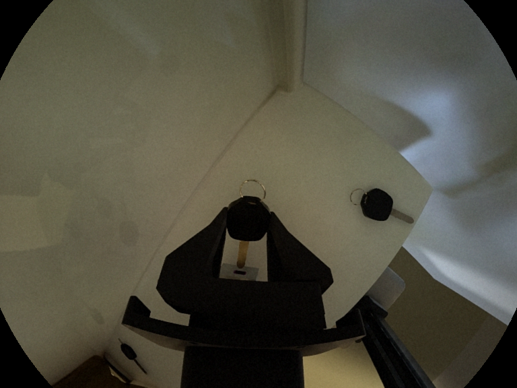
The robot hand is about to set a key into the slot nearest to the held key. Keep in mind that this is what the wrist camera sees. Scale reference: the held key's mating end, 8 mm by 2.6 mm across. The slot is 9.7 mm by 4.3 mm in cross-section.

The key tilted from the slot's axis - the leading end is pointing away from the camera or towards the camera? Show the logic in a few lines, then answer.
Leading end at [240, 267]
50 mm back along its center line: [246, 227]
If it were straight, that would be at [239, 220]
The difference has a component of 5.3 px towards the camera
At about 0.52 px/mm, that's 5.3 / 0.52 = 10.2 mm
Its rear end leans asin(10.2 / 50) = 12° that way, so its leading end points away from the camera
Answer: Away
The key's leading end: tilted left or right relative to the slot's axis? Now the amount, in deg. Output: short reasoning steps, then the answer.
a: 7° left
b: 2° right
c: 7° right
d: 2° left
Leading end at [240, 267]
50 mm back along its center line: [246, 227]
If it were straight, that would be at [239, 220]
The difference has a component of 7.2 px right
At about 1.22 px/mm, that's 7.2 / 1.22 = 5.9 mm
Its rear end leans asin(5.9 / 50) = 7° that way, so its leading end points left
Answer: a
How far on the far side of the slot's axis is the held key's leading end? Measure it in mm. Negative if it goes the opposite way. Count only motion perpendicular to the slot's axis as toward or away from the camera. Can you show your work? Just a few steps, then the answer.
Leading end at [240, 267], slot at [239, 272]
Gap along the axis ≈ 3.9 mm
Pushed straight in, it lands at [240, 271]
Its miss has a component of 1.5 px away from the camera
Scale that way ≈ 0.64 px/mm
Offset = 1.5 / 0.64 = 2.3 mm
Answer: +2.3
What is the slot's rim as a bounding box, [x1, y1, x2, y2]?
[234, 270, 245, 274]
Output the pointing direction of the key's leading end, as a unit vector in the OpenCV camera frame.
[-0.16, 0.87, 0.46]
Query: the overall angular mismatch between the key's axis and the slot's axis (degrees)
14°
